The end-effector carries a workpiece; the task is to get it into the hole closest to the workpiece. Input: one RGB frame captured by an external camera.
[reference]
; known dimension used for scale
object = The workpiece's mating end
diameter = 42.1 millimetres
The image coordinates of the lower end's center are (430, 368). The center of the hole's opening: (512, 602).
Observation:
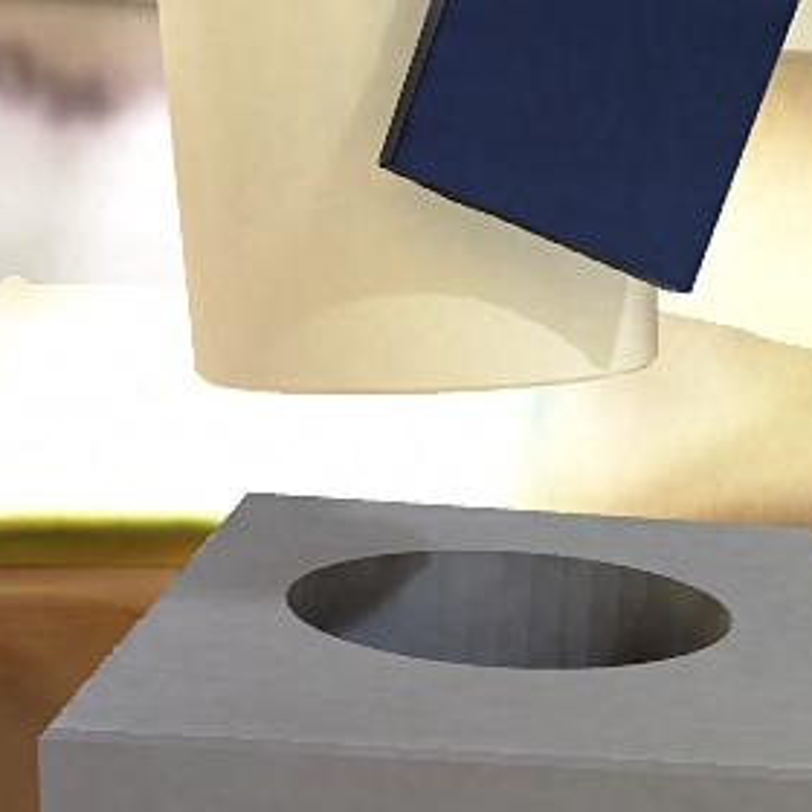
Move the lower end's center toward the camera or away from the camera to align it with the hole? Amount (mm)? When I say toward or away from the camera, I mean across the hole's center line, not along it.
Away, 1.6 mm

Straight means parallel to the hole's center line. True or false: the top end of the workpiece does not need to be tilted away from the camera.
True

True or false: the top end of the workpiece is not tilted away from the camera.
False

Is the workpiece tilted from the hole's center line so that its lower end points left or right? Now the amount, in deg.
Right, 6°

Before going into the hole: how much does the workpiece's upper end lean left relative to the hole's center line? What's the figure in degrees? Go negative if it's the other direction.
+6
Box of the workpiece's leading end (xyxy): [195, 345, 658, 396]
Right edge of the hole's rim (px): (731, 614)
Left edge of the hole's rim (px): (286, 591)
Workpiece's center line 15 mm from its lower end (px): (420, 199)
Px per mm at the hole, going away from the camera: 2.7
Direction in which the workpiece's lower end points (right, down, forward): [0.02, 0.96, 0.29]
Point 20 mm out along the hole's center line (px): (523, 397)
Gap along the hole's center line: 22.4 mm
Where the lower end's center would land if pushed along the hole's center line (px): (421, 602)
